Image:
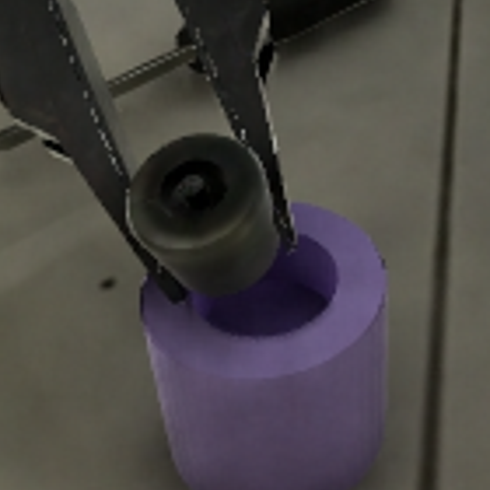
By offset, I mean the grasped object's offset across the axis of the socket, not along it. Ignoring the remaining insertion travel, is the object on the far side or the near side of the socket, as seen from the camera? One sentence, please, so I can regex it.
It is on the far side.
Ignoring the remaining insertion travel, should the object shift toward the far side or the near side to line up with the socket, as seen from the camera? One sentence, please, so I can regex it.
It should shift toward the near side.
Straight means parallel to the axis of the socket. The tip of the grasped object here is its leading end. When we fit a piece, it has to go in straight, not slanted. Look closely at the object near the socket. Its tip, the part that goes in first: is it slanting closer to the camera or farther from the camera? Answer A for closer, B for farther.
B
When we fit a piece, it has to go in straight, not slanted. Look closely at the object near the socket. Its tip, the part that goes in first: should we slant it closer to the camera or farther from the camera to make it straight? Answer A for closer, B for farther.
A
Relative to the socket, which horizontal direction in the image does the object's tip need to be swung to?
Left
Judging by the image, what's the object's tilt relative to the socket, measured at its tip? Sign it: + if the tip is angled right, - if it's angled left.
11°
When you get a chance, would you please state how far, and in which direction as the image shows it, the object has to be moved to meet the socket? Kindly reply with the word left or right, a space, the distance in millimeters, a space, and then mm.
right 5.3 mm
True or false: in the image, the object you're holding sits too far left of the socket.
True
